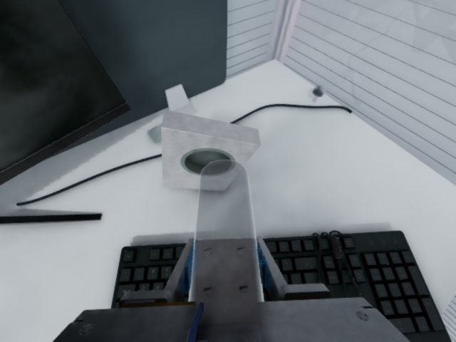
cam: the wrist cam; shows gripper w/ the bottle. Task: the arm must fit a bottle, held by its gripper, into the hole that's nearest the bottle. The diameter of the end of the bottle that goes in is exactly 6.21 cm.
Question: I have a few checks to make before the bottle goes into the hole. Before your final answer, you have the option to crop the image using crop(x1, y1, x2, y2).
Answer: crop(100, 120, 260, 280)
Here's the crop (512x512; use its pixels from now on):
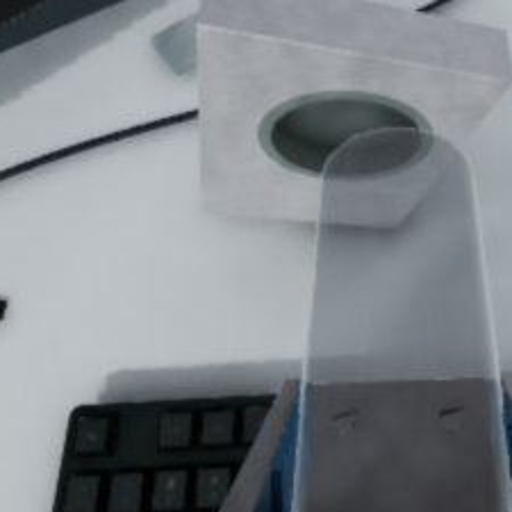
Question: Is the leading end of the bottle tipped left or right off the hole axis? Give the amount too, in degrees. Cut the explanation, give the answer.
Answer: 1° right
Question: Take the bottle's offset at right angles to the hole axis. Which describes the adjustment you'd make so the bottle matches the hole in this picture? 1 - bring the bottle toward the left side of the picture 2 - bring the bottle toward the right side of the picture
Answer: 1
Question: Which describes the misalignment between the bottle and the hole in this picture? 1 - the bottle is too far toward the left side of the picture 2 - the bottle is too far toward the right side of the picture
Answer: 2
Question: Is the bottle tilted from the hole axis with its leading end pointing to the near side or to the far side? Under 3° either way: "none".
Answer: Far side
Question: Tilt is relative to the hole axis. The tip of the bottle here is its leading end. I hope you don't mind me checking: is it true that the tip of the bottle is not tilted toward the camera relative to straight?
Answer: Yes
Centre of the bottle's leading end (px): (398, 170)
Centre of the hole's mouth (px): (347, 142)
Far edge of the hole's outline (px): (350, 176)
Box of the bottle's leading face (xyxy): [329, 124, 467, 207]
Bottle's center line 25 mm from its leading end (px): (398, 222)
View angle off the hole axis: 59°
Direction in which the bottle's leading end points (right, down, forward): [-0.02, -0.80, 0.61]
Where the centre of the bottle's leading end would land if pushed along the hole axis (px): (397, 141)
